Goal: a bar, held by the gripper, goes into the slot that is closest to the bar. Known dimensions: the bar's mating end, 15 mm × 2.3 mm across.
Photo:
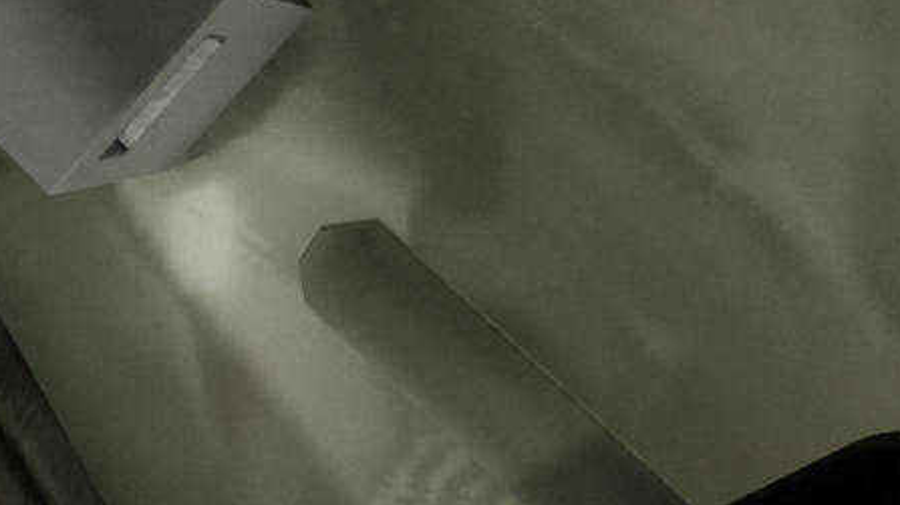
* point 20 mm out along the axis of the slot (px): (271, 204)
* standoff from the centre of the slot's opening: 26.4 mm
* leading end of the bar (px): (312, 236)
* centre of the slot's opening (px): (163, 97)
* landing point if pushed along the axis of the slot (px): (171, 98)
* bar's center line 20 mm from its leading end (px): (424, 340)
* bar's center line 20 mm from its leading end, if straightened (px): (423, 346)
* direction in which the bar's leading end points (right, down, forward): [-0.73, -0.68, 0.00]
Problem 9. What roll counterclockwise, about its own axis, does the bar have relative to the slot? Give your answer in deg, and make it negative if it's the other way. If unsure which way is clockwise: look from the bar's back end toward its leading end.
4
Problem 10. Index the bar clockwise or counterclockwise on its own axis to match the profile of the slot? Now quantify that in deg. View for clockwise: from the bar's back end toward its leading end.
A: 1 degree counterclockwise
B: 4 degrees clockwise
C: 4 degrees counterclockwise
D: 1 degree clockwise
B
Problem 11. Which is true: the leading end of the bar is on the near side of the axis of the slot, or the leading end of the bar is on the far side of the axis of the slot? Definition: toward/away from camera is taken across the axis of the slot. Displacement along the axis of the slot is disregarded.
far side
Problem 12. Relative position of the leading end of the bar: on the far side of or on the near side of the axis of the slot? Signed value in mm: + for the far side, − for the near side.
3.0
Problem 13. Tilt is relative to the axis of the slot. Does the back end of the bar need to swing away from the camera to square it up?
No
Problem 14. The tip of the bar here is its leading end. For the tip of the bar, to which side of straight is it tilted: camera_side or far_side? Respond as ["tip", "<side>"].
["tip", "camera_side"]
